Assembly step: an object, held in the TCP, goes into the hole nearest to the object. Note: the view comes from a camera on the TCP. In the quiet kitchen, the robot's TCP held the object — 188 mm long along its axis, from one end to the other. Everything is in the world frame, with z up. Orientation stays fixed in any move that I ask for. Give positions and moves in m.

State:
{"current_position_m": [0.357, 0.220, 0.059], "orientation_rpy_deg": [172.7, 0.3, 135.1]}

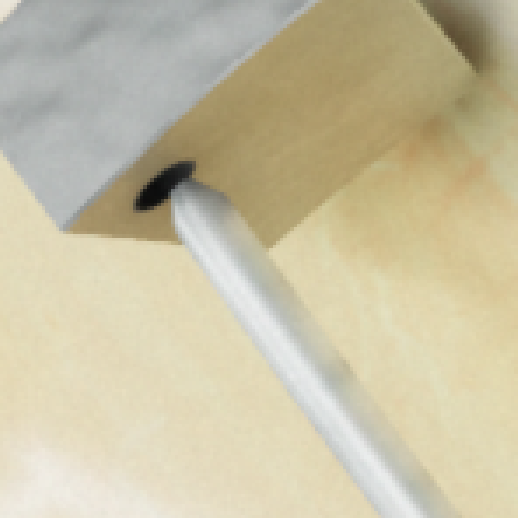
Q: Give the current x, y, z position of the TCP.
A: [0.357, 0.220, 0.059]
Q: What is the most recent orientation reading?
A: [172.7, 0.3, 135.1]
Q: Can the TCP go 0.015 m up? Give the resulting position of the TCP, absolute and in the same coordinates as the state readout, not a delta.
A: [0.357, 0.220, 0.074]
